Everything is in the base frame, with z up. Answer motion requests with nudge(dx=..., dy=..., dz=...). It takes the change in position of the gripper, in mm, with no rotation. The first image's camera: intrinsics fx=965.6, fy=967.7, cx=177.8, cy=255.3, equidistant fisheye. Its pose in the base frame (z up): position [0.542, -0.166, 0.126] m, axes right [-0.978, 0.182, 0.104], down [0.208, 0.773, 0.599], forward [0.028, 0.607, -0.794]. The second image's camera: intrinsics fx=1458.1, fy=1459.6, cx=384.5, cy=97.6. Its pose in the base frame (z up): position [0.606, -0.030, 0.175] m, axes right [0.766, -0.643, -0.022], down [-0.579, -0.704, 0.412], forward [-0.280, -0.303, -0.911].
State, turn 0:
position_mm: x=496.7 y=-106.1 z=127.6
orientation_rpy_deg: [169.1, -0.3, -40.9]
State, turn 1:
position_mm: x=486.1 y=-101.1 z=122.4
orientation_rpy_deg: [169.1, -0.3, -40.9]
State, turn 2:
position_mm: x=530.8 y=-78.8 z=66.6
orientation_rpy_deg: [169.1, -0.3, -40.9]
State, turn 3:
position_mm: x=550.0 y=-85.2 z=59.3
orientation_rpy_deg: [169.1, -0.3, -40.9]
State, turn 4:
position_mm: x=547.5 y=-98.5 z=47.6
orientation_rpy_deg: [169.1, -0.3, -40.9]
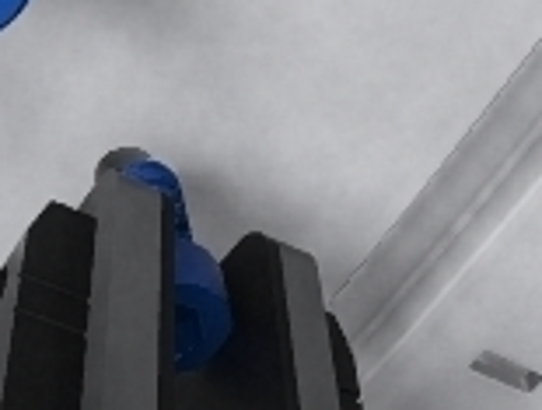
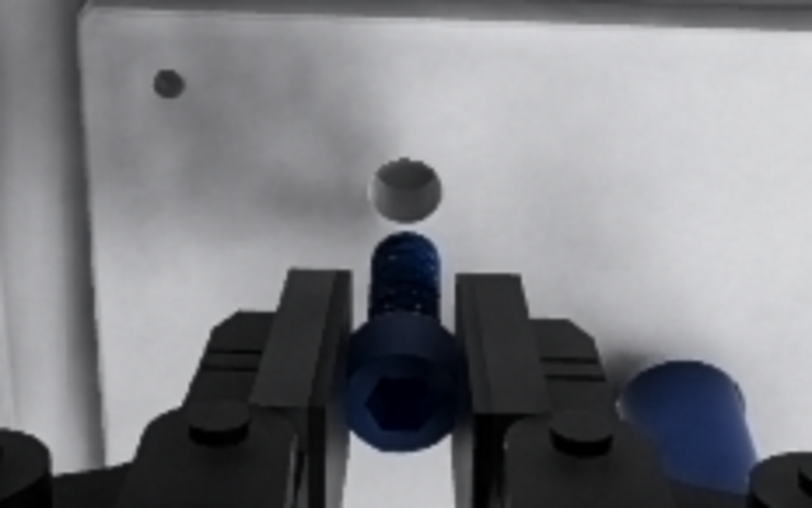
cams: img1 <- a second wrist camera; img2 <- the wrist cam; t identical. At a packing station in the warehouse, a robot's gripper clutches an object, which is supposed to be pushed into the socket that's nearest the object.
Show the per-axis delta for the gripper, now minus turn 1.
x=61.4 y=2.6 z=-74.8
